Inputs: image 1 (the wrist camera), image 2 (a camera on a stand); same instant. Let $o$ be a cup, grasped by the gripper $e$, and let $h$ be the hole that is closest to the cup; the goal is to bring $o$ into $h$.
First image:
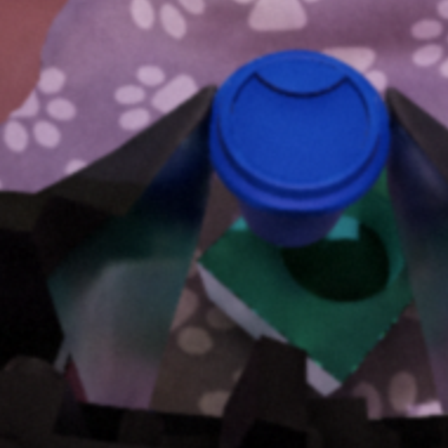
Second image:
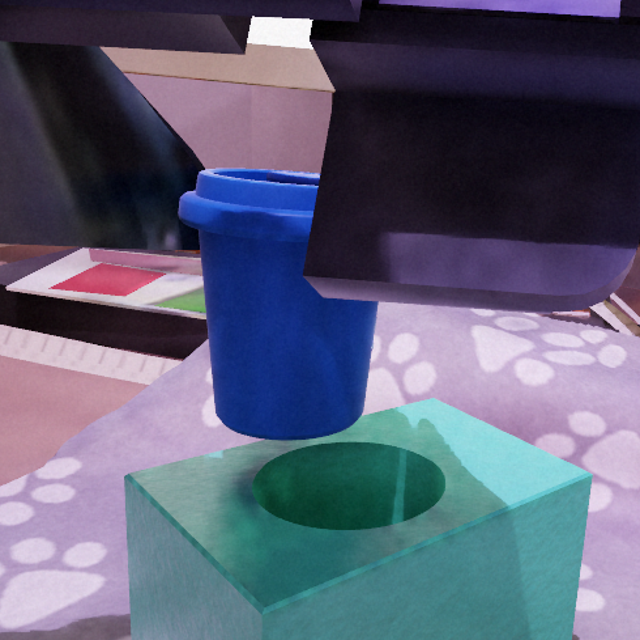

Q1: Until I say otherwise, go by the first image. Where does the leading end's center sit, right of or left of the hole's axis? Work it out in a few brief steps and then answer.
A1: Leading end at (290, 199), hole at (343, 239)
Gap along the axis ≈ 7.9 mm
Pushed straight in, it lands at (289, 210)
Its miss has a component of 59.6 px left
Scale that way ≈ 3.75 px/mm
Offset = 59.6 / 3.75 = 15.9 mm
So: Left
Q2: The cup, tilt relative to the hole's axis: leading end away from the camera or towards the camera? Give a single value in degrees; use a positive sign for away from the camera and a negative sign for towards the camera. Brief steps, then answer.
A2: If it were straight, the cup would be seen about 21° from end-on
It's seen about 22° from end-on
Its top leans 22 - 21 = 1° away from the camera, so its leading end points towards the camera
So: -1
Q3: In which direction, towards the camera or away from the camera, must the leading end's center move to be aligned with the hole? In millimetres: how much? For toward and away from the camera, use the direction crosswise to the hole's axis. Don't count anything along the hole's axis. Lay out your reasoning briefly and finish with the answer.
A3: The first image: leading end at (290, 199), hole at (343, 239)
The second image: leading end at (291, 414), hole at (351, 480)
Let g be the gap along the axis, d the offset away from the first image's camera, and s the offset to the right in the first image
s ≈ -15.9 mm
In the first image it looks 5.1 mm out along the axis: 0.32 g + 0.94 d + 0.13 s = 5.1
In the second image it looks 12.4 mm out along the axis: 0.89 g + 0.4 d - 0.21 s = 12.4
Solving: g = 8.0 mm, d = 4.9 mm
So: Towards, 4.9 mm
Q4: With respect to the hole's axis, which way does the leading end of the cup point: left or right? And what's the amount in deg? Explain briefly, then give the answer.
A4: Leading end at (290, 199)
30 mm back along its center line: (296, 148)
If it were straight, that would be at (296, 150)
The difference has a component of 0.1 px left
At about 4.59 px/mm, that's 0.1 / 4.59 = 0.0 mm
Its top leans asin(0.0 / 30) = 0° that way
So: 0°
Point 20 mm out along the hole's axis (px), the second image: (355, 376)
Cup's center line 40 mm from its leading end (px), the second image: (296, 204)
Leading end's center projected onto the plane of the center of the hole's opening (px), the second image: (290, 452)
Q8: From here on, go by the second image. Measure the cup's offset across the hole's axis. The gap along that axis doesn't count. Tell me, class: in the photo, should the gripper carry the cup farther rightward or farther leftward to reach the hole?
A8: It should carry it farther rightward.
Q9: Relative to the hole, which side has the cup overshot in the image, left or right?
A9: Left
